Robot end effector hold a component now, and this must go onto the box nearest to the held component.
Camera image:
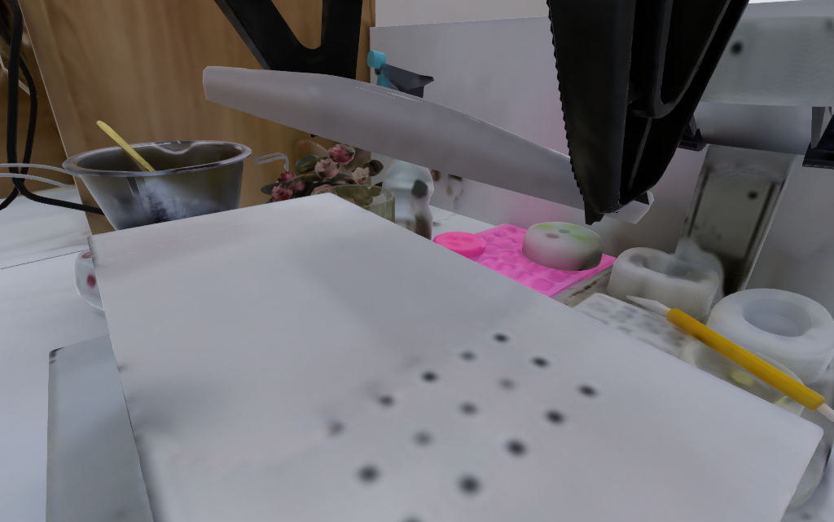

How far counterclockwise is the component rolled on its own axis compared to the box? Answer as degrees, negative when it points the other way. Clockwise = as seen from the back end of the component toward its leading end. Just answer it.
-2
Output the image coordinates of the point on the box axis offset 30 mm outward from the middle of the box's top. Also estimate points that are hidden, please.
[321, 165]
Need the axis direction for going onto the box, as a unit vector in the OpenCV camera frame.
[-0.02, 0.90, 0.43]
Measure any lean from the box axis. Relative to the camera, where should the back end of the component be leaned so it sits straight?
Toward the camera
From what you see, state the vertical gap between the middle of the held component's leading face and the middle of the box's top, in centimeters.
2.93 cm
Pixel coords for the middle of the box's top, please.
[332, 299]
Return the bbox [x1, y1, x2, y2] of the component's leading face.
[190, 94, 659, 230]
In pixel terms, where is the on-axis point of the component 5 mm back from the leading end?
[423, 137]
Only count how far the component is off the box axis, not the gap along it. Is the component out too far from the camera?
Yes
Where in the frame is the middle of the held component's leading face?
[417, 160]
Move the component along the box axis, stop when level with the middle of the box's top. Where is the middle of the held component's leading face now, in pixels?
[415, 280]
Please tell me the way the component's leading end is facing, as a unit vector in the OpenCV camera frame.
[-0.27, 0.93, 0.24]
